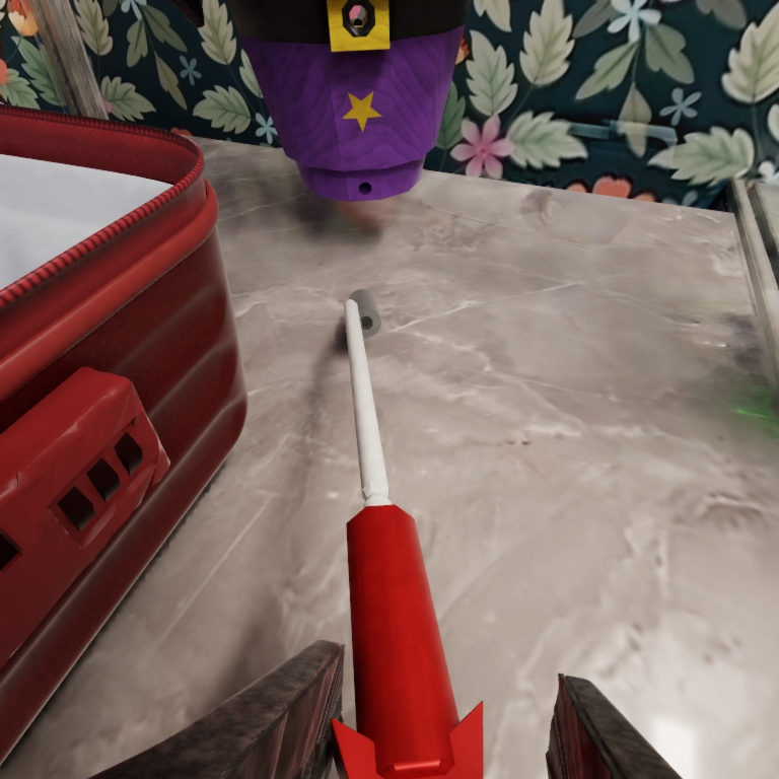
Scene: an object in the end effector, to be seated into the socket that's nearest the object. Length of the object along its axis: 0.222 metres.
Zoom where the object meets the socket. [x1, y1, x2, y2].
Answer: [300, 260, 410, 370]
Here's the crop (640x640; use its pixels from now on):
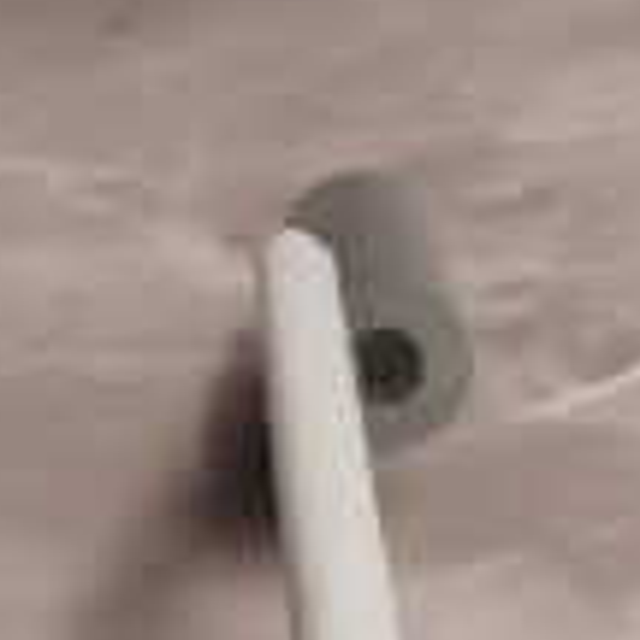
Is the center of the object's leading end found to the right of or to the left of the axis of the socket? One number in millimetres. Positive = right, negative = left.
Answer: -5.7
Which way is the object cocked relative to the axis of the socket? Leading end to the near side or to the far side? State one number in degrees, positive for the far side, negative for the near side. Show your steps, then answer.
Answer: If it were straight, the object would be seen about 15° from end-on
It's seen about 18° from end-on
Its rear end leans 18 - 15 = 3° to the far side, so its leading end points to the near side
=> -3
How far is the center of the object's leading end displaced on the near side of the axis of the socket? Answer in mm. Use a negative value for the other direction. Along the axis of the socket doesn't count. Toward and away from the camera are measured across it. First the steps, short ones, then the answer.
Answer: Leading end at (289, 239), socket at (383, 367)
Gap along the axis ≈ 3.3 mm
Pushed straight in, it lands at (288, 228)
Its miss has a component of 152.4 px to the near side
Scale that way ≈ 11.71 px/mm
Offset = 152.4 / 11.71 = 13.0 mm
=> 13.0
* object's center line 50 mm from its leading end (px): (322, 479)
